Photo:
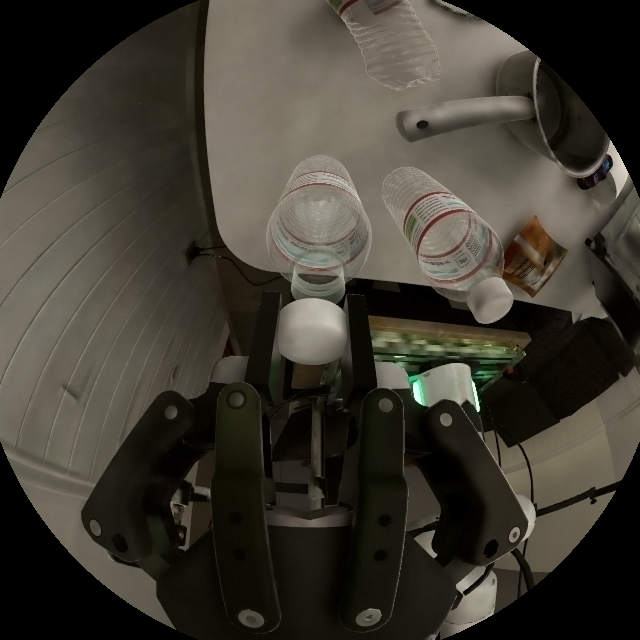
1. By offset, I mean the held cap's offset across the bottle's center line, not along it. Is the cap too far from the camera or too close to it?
Too far from the camera, by 1.9 mm.

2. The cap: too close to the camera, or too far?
Too far

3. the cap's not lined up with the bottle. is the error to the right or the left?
to the left
